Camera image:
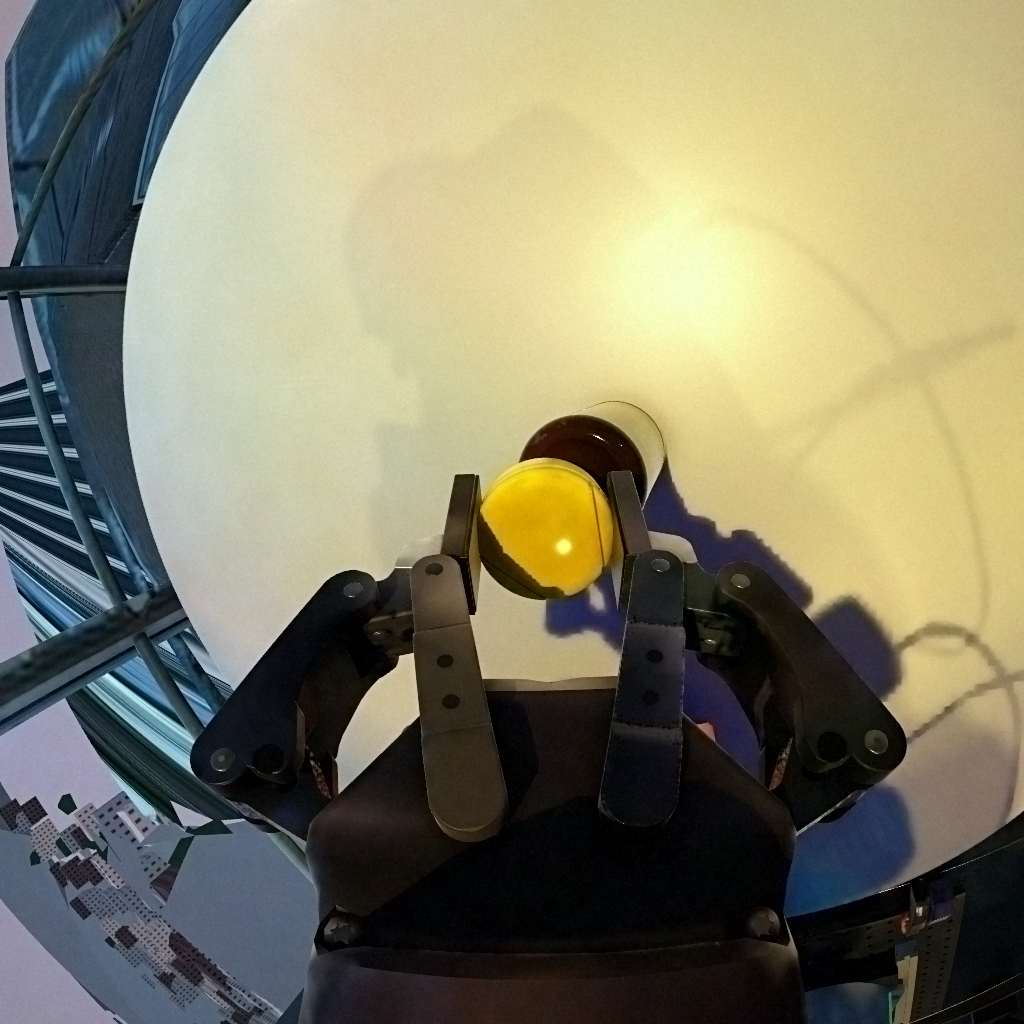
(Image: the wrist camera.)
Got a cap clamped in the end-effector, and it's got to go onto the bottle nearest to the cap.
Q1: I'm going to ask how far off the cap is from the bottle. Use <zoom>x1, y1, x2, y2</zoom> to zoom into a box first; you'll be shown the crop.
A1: <zoom>450, 420, 680, 650</zoom>
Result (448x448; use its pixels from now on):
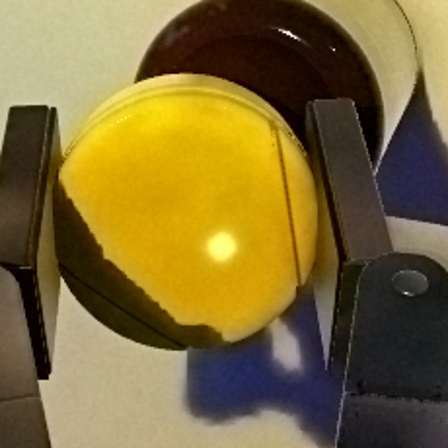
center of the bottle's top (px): x=217, y=154
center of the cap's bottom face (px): x=185, y=197
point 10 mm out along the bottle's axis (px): x=199, y=170
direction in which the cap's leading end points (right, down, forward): [0.06, -0.28, 0.96]
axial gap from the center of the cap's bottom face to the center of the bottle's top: 10.5 mm
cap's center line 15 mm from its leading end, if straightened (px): x=154, y=226
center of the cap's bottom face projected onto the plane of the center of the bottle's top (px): x=204, y=179
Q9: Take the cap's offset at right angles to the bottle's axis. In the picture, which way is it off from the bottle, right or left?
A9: left
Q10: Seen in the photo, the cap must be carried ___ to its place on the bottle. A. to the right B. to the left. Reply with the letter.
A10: A
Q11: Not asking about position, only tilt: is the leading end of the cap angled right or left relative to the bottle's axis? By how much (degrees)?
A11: left, 17 degrees
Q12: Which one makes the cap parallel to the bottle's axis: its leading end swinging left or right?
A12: right
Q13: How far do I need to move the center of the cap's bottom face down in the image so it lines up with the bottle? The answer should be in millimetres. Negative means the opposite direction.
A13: -4.4
